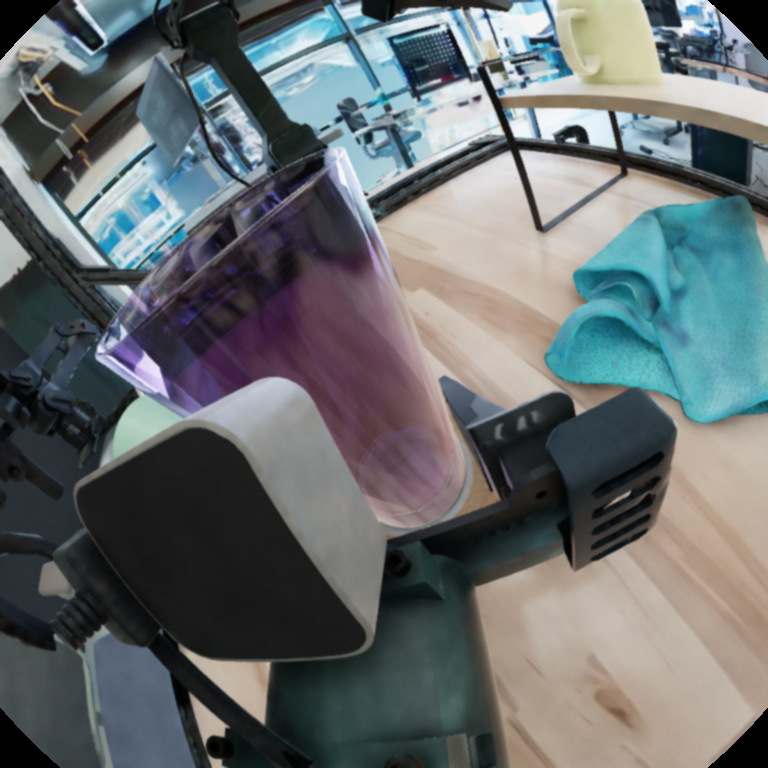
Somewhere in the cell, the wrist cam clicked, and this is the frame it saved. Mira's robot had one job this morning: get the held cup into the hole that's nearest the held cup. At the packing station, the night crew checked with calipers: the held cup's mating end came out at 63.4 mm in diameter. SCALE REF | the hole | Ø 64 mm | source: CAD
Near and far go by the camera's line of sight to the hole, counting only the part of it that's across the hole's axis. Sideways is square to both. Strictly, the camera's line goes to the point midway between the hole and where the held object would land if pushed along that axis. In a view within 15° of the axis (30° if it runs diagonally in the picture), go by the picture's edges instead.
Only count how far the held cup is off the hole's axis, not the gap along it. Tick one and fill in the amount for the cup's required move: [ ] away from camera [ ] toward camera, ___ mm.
Away from camera, 3.4 mm

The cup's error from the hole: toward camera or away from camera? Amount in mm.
Toward camera, 3.4 mm.

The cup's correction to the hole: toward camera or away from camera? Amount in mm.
Away from camera, 3.4 mm.
